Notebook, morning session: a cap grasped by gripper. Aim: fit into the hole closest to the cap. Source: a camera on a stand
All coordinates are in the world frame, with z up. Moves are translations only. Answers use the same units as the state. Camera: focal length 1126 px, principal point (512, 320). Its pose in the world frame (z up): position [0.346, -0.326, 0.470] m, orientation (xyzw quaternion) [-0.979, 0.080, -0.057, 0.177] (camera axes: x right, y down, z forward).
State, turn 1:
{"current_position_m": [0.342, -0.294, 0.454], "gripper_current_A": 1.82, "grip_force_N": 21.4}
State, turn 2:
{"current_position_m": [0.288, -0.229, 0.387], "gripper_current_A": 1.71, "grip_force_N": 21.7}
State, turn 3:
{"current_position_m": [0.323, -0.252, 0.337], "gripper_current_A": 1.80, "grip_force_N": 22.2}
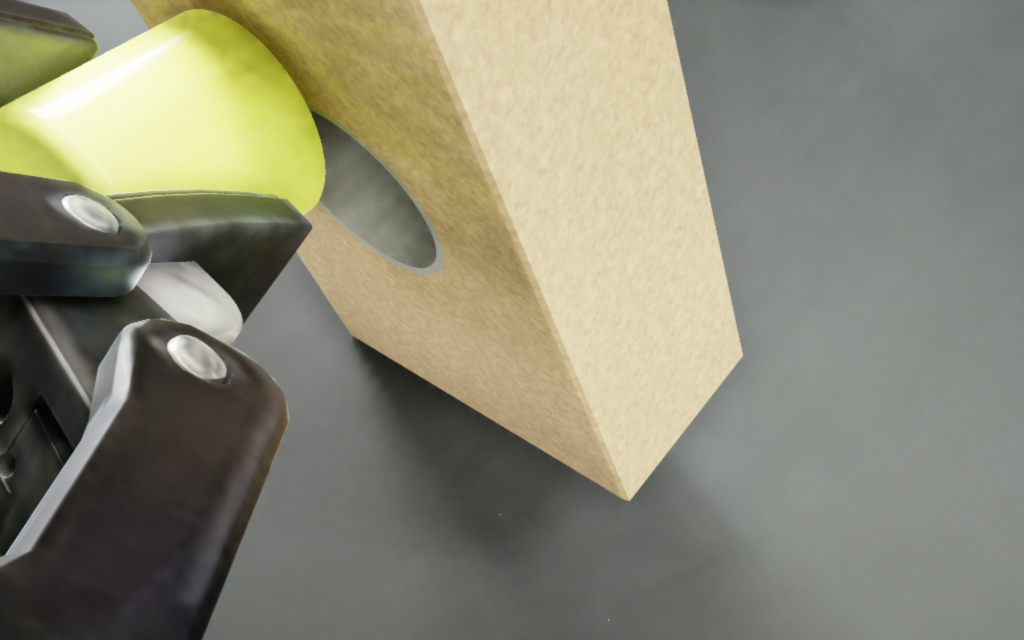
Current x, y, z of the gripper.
[0.323, -0.252, 0.337]
